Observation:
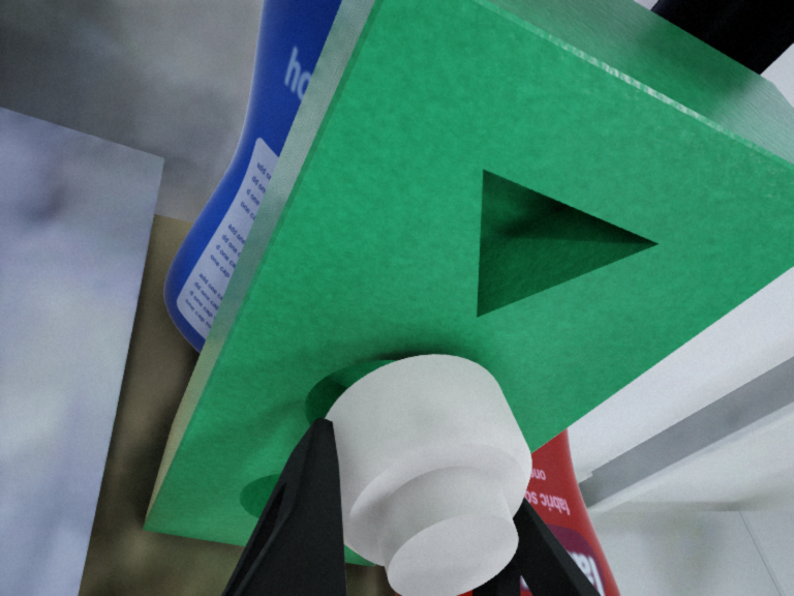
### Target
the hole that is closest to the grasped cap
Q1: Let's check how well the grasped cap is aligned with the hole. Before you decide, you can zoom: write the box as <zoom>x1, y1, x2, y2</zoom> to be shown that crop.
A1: <zoom>160, 136, 620, 596</zoom>
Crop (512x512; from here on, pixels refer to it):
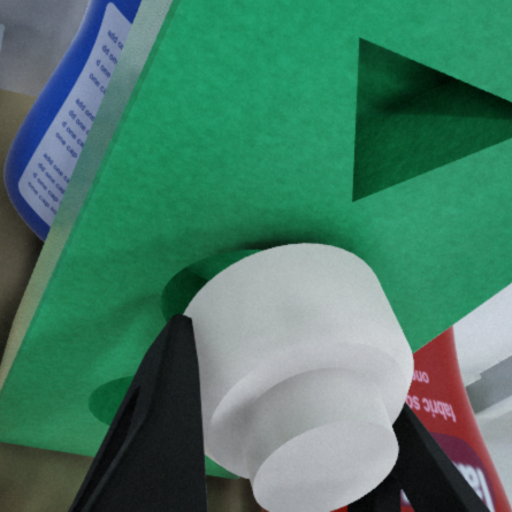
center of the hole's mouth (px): (255, 307)
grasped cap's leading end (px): (281, 329)
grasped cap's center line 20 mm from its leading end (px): (305, 407)
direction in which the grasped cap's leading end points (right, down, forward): [-0.21, -0.56, 0.81]
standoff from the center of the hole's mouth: 13.6 mm
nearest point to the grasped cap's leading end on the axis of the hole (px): (254, 359)
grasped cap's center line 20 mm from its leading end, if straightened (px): (282, 422)
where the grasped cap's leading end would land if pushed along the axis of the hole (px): (280, 275)
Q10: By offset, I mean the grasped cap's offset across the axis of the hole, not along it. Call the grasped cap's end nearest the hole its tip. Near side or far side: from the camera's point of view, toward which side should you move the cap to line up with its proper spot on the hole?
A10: Far side
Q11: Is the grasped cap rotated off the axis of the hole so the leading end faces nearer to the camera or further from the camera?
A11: further
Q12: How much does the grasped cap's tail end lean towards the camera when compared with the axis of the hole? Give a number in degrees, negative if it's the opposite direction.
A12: 14
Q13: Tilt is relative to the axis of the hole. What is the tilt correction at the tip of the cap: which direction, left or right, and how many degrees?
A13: Right, 12°
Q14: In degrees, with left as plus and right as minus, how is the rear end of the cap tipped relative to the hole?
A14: -12°
